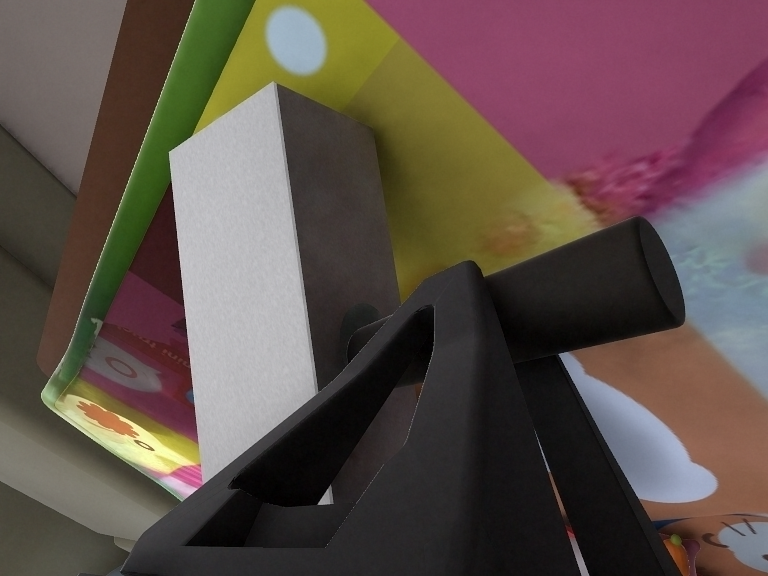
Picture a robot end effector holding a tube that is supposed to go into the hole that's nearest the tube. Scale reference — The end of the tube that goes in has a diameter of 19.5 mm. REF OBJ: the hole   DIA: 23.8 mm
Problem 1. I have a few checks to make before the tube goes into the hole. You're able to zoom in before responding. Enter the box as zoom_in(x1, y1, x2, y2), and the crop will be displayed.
zoom_in(260, 180, 640, 560)
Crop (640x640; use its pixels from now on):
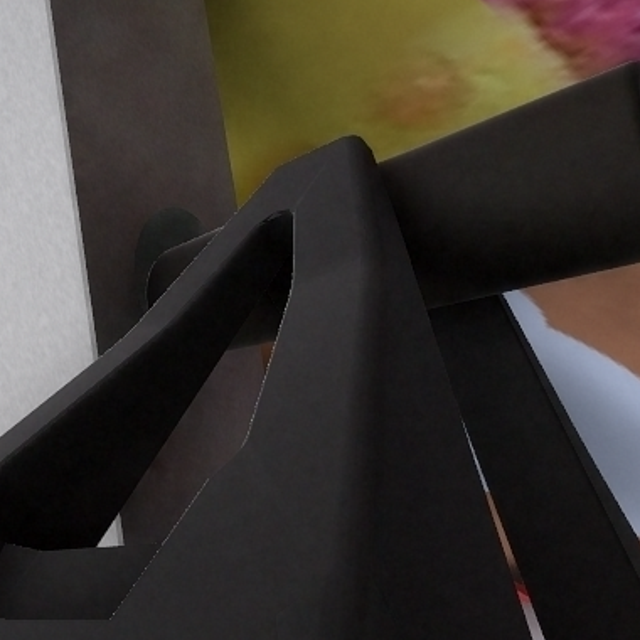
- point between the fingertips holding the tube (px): (375, 205)
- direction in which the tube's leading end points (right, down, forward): [-0.70, 0.31, 0.65]
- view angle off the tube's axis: 45 deg
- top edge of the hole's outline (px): (171, 207)
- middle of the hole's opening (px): (182, 276)
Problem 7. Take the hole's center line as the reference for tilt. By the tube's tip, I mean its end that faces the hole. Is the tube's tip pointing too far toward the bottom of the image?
Yes
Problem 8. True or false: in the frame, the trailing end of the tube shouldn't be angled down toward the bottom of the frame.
False
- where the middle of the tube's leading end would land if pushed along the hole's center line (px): (174, 303)
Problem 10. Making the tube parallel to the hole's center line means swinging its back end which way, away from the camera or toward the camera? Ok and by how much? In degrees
away, 7 deg
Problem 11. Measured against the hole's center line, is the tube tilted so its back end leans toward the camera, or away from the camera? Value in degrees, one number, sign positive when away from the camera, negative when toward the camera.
-7
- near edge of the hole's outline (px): (135, 283)
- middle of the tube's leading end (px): (185, 302)
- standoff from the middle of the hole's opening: 2.3 mm
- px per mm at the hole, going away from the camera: 3.7
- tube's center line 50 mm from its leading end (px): (462, 216)
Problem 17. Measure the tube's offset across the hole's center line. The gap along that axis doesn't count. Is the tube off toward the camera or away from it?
toward
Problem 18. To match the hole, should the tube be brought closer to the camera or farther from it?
Farther
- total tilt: 9 deg
